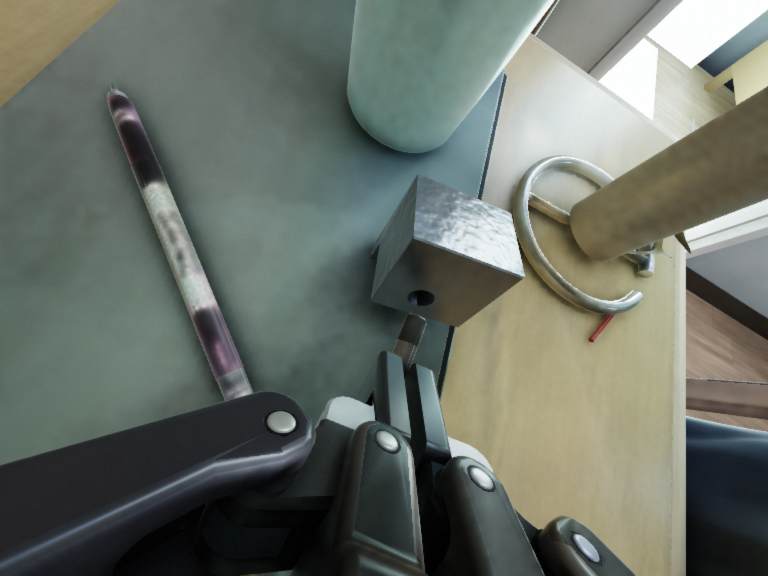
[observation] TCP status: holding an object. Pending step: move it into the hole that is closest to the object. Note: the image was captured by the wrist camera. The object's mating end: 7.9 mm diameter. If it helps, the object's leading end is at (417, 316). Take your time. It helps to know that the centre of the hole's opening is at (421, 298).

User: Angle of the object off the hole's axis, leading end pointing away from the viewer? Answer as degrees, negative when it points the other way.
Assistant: -18

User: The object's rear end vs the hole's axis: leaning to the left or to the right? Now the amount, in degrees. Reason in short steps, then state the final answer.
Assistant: Leading end at (417, 316)
10 mm back along its center line: (407, 342)
If it were straight, that would be at (416, 341)
The difference has a component of 8.8 px to the left
At about 2.88 px/mm, that's 8.8 / 2.88 = 3.1 mm
Its rear end leans asin(3.1 / 10) = 18° that way, so its leading end points to the right
Final answer: Left, 18°

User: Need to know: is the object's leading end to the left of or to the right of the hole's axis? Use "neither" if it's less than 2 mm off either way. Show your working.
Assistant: Leading end at (417, 316), hole at (421, 298)
Gap along the axis ≈ 9.3 mm
Pushed straight in, it lands at (418, 295)
Its miss has a component of 2.6 px to the left
Scale that way ≈ 2.63 px/mm
Offset = 2.6 / 2.63 = 1.0 mm
Final answer: neither

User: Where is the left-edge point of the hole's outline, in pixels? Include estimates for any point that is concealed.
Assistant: (407, 297)

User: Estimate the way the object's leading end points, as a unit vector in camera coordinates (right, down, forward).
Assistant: [0.38, -0.89, 0.26]

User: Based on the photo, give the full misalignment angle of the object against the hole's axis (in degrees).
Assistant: 25°
